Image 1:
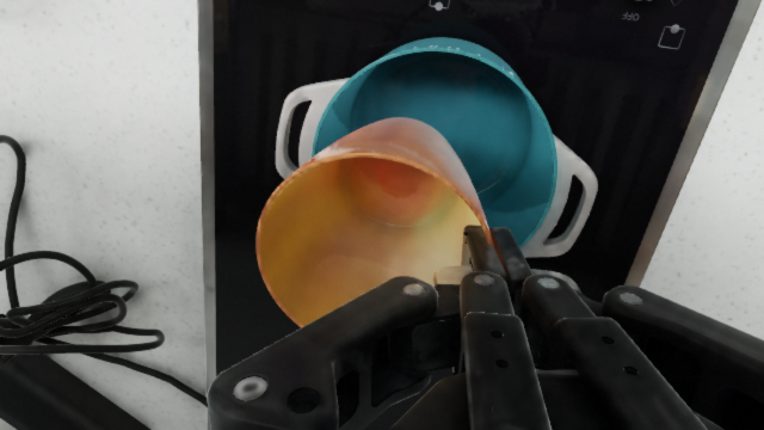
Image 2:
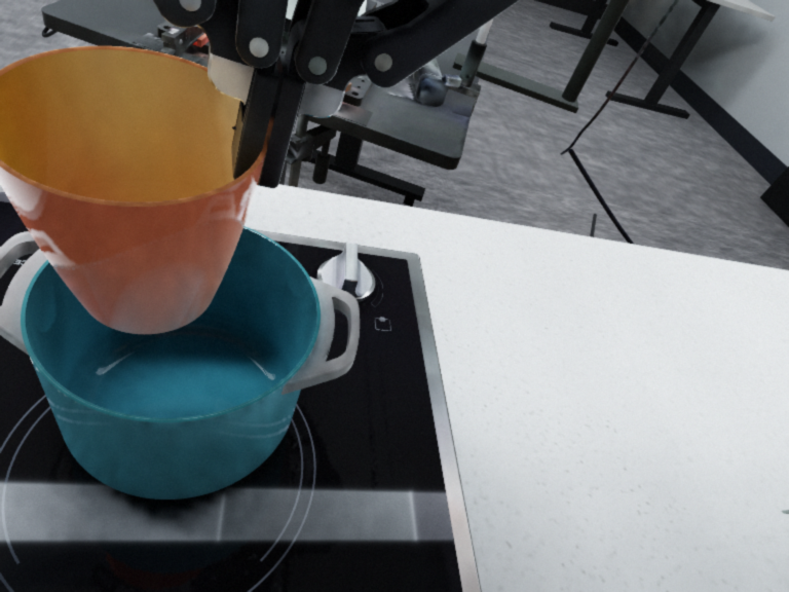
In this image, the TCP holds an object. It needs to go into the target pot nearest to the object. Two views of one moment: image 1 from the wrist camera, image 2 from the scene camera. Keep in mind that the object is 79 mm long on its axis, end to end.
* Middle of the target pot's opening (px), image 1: [430, 175]
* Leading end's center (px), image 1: [401, 169]
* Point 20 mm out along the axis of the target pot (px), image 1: [427, 191]
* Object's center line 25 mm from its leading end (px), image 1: [394, 193]
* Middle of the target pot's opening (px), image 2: [184, 300]
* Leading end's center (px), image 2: [150, 285]
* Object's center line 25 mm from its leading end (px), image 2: [146, 242]
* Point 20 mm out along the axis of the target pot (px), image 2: [184, 265]
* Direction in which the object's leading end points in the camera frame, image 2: [-0.27, 0.63, 0.73]
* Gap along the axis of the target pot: 4.3 mm
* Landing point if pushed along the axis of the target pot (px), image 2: [151, 292]
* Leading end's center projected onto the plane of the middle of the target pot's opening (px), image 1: [402, 166]

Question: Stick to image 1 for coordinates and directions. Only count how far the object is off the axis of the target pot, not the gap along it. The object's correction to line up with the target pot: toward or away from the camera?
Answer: Away

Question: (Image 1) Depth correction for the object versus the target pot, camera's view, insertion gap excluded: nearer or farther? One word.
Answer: farther

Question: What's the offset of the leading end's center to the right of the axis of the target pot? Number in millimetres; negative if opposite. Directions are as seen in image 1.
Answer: -13.5

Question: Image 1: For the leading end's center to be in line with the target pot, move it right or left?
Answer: Right

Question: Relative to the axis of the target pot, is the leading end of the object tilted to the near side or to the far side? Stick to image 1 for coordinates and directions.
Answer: Near side

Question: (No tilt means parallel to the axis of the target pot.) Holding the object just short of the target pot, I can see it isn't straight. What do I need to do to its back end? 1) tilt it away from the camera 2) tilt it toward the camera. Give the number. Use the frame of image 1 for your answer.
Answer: 2

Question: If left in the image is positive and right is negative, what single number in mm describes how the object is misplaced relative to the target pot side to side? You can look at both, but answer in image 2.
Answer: +12.6 mm

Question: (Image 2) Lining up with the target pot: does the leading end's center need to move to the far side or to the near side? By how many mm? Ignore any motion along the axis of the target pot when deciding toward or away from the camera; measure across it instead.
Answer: 5.0 mm to the near side

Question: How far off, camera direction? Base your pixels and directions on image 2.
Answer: 5.0 mm too far from the camera.
